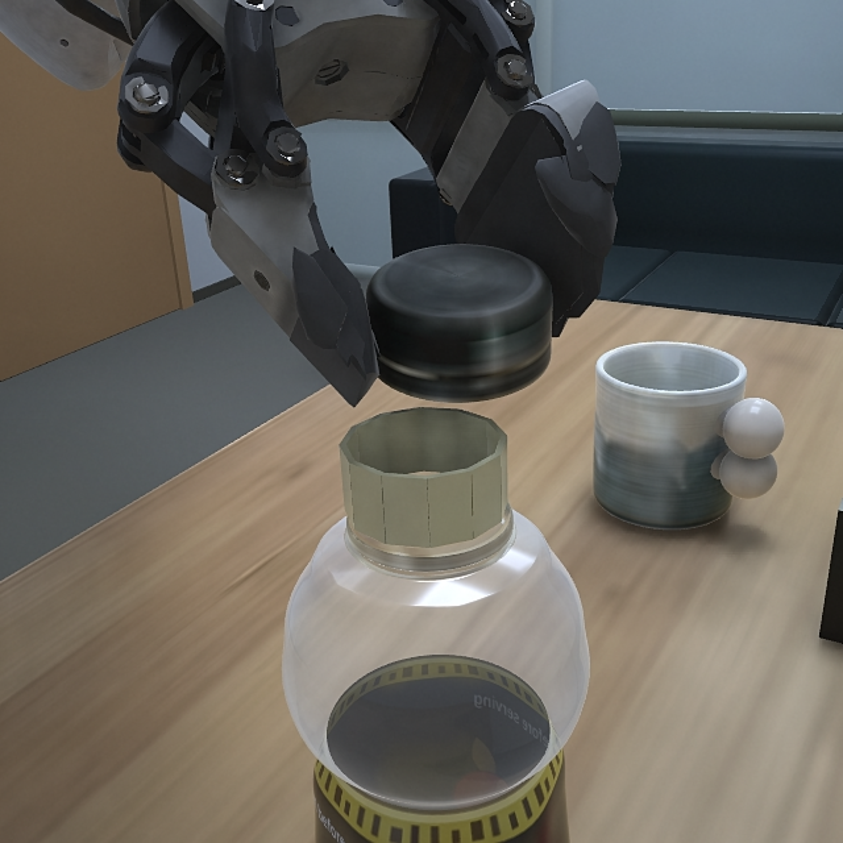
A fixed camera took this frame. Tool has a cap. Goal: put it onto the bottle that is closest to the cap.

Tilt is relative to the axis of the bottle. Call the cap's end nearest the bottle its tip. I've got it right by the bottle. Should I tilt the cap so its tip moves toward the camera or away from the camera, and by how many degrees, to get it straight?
Tip toward the camera, 10°

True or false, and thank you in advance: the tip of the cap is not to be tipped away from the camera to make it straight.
True

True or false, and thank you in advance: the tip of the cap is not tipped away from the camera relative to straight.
False

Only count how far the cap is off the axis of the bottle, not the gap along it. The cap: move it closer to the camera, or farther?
Closer

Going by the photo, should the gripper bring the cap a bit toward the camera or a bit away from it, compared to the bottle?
A bit toward the camera, 22.1 mm.

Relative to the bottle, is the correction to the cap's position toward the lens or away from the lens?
Toward the lens

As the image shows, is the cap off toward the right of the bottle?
Yes
